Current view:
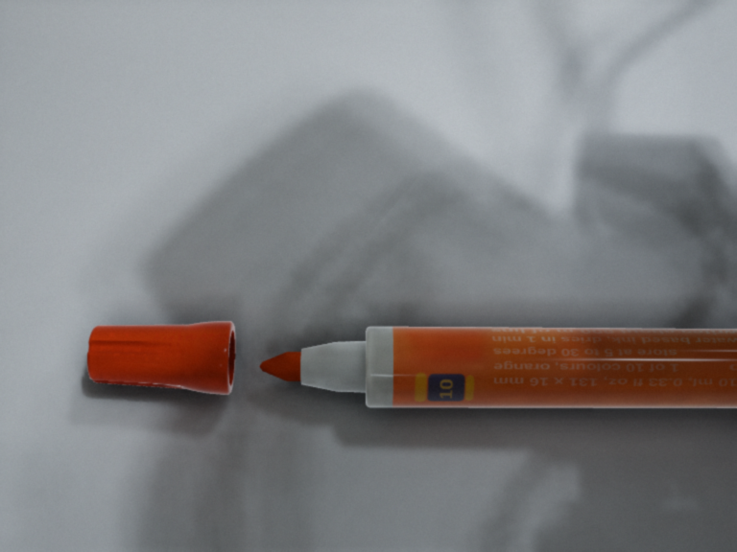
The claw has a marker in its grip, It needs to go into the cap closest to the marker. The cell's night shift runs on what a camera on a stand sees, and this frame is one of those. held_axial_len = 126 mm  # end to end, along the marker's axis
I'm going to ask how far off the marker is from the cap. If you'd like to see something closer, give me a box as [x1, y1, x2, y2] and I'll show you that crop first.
[180, 260, 380, 460]
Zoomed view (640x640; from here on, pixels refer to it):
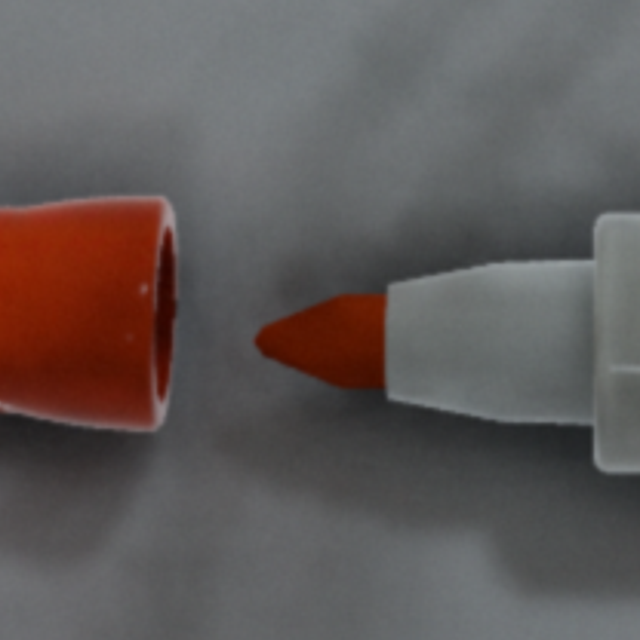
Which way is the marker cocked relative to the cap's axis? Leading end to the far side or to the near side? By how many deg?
1 degree to the far side
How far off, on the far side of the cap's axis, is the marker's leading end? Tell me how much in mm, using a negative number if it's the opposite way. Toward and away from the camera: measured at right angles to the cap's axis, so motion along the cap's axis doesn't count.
1.1
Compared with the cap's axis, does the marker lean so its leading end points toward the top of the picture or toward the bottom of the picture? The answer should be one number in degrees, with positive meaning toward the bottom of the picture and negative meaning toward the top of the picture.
1
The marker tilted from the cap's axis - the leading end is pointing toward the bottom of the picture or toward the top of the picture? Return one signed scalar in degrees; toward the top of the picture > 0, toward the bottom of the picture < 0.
-1
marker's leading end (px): (252, 340)
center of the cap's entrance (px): (164, 314)
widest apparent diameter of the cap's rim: 176 px
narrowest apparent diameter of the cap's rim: 19 px
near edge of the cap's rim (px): (155, 313)
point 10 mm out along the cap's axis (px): (323, 318)
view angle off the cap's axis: 84 degrees
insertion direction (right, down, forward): [-1.00, -0.03, -0.02]
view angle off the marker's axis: 84 degrees
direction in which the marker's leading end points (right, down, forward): [-1.00, 0.00, 0.00]
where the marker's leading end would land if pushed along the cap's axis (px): (165, 338)
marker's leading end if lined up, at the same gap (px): (252, 316)
